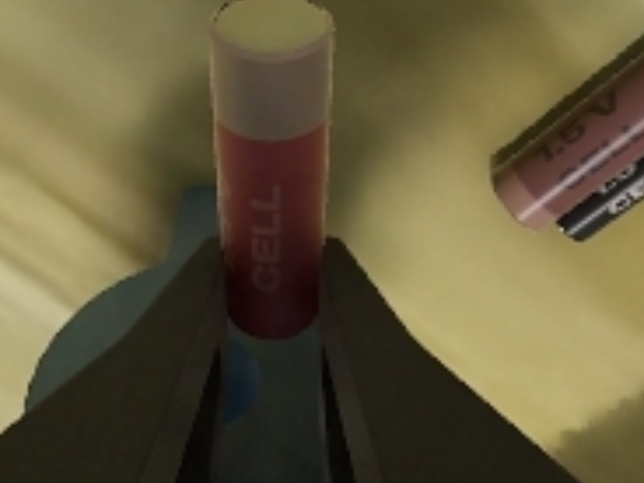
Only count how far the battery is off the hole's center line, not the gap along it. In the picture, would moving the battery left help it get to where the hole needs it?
Yes

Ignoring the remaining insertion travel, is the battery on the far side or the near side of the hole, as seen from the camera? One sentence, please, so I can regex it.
It is on the far side.

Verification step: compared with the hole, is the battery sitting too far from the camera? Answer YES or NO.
YES

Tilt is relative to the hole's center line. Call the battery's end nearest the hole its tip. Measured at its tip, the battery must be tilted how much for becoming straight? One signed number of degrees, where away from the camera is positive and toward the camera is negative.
-6°
